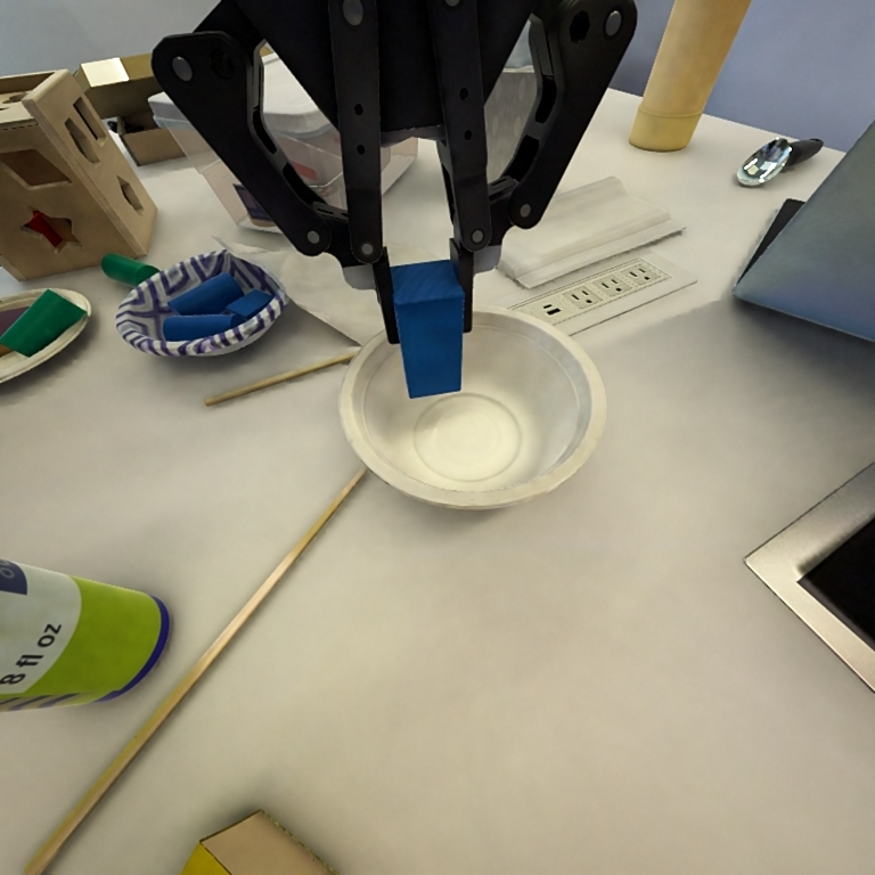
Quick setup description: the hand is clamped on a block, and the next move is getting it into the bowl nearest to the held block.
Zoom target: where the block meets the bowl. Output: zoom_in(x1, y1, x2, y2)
zoom_in(120, 220, 650, 750)
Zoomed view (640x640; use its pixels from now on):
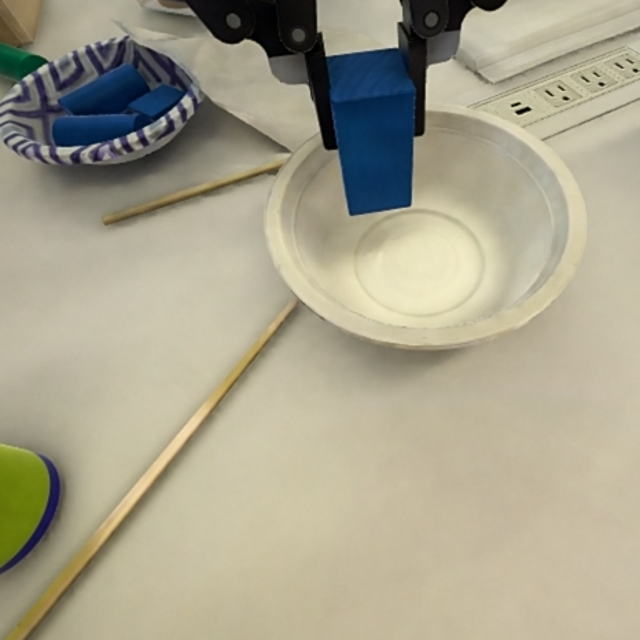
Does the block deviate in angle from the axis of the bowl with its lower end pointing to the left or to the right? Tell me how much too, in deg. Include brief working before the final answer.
Lower end at (375, 189)
50 mm back along its center line: (368, 97)
If it were straight, that would be at (368, 97)
The difference has a component of 0.5 px to the right
At about 2.6 px/mm, that's 0.5 / 2.6 = 0.2 mm
Its tail end leans asin(0.2 / 50) = 0° that way
Final answer: 0°
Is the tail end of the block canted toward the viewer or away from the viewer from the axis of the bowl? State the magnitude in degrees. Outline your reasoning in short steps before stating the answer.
If it were straight, the block would be seen about 44° from end-on
It's seen about 44° from end-on
Its tail end leans 44 - 44 = 0°
Final answer: 0°
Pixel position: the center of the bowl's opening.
(422, 198)
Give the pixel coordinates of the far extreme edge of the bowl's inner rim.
(417, 110)
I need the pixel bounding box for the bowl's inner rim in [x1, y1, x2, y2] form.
[281, 110, 568, 327]
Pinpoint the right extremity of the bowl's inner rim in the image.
(565, 196)
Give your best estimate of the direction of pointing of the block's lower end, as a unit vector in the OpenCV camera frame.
[0.03, 0.56, 0.83]
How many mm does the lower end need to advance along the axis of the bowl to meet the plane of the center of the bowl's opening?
7.0 mm
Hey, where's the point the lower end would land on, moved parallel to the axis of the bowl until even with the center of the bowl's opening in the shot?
(376, 199)
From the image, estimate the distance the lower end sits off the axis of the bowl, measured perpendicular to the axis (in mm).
22.8
